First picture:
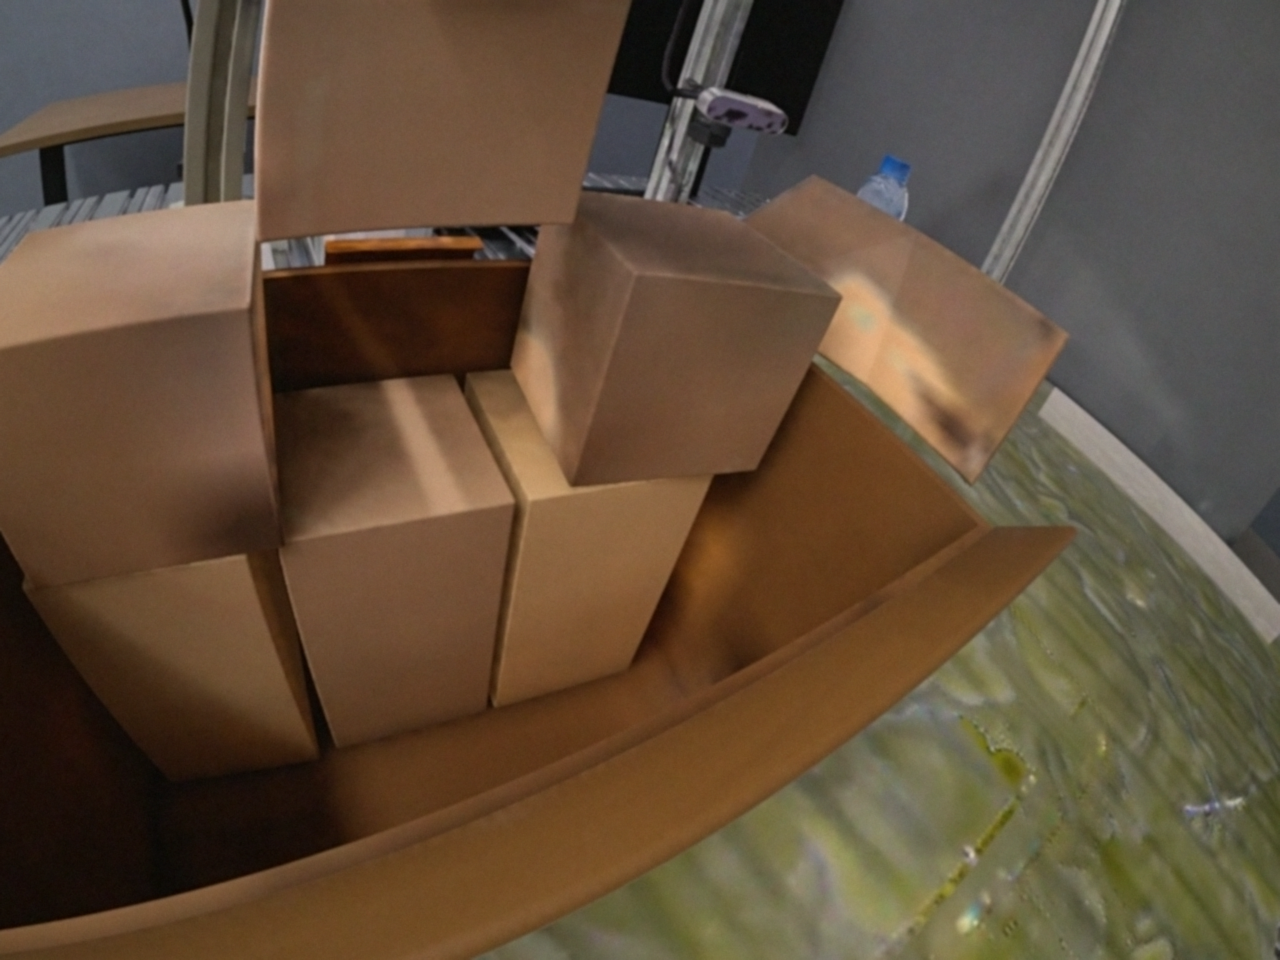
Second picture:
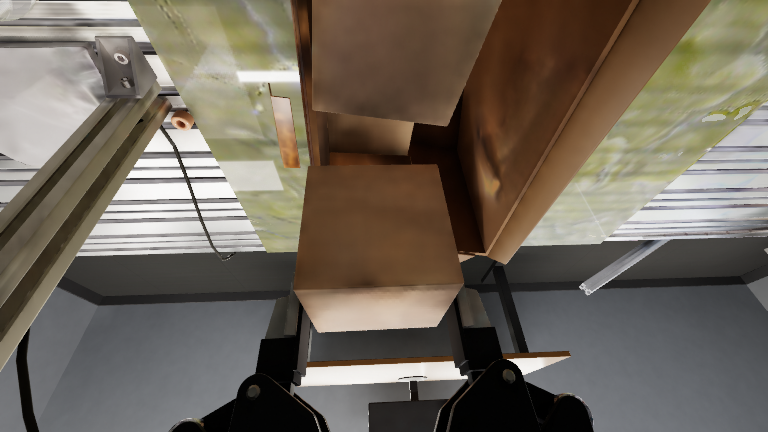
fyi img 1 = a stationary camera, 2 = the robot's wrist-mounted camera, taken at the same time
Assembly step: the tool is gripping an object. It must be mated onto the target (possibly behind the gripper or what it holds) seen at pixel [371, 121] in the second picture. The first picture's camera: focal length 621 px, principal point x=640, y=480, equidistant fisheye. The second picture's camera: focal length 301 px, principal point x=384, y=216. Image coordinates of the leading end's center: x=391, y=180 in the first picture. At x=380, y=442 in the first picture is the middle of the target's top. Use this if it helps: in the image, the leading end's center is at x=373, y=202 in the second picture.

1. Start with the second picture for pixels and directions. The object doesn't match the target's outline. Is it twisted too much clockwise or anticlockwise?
anticlockwise
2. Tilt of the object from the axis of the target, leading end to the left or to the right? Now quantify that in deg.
left, 1°
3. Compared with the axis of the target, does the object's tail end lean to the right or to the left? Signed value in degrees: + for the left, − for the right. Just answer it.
-1
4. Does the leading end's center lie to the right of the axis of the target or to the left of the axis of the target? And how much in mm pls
0.0 mm
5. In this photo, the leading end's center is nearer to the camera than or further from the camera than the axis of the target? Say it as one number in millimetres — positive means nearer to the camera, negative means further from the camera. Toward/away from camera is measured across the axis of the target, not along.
-0.2
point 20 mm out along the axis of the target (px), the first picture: x=380, y=374
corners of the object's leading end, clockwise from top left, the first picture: x=254, y=155, x=474, y=147, x=576, y=227, x=256, y=245
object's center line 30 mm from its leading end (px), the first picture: x=410, y=31
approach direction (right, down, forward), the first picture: [-0.25, 0.74, 0.62]
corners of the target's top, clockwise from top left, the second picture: x=323, y=77, x=422, y=84, x=407, y=155, x=328, y=151
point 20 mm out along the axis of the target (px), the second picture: x=371, y=142
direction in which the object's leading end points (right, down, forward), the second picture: [-0.06, -0.82, 0.57]
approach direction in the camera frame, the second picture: [-0.04, -0.81, 0.59]
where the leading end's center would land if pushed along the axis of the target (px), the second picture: x=371, y=121
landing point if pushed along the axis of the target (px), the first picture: x=379, y=442
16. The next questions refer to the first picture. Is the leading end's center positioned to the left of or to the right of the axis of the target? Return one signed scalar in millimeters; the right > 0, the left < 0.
-0.2
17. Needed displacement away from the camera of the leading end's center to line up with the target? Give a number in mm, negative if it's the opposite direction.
0.1
